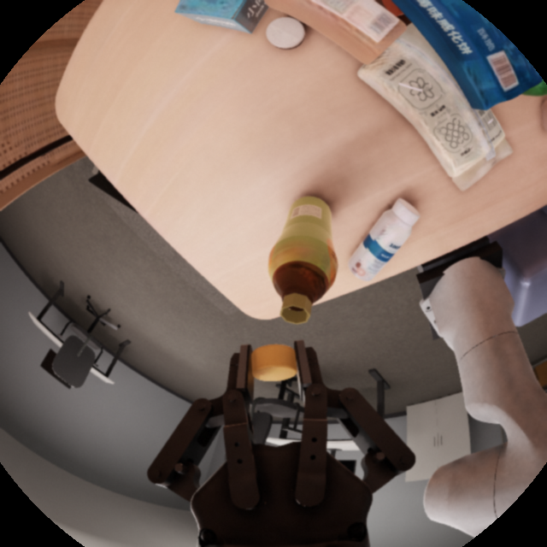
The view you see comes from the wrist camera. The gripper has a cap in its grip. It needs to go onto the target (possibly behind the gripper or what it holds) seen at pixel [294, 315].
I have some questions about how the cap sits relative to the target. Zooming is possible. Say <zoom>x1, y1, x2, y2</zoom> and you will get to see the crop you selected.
<zoom>210, 260, 350, 400</zoom>
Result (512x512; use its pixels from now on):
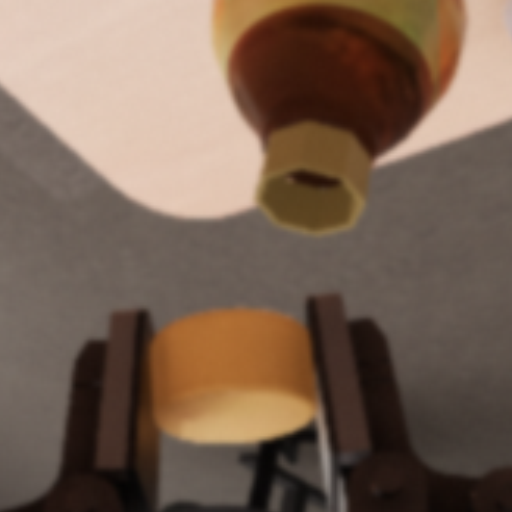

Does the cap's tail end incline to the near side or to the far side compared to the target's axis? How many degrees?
Far side, 1°

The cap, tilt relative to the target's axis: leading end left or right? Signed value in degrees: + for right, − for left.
-15

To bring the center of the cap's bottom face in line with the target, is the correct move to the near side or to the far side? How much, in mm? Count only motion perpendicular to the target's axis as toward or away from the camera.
Far side, 3.5 mm

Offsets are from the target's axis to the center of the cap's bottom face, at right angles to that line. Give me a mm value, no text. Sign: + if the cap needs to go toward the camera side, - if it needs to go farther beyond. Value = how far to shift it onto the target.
-3.5
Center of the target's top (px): (309, 202)
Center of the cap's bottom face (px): (230, 342)
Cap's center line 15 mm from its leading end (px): (235, 414)
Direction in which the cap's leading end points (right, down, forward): [-0.06, -0.70, 0.71]
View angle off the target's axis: 53°
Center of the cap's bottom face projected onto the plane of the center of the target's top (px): (266, 184)
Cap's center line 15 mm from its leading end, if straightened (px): (213, 411)
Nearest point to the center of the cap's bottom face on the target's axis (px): (279, 360)
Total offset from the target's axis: 10.6 mm
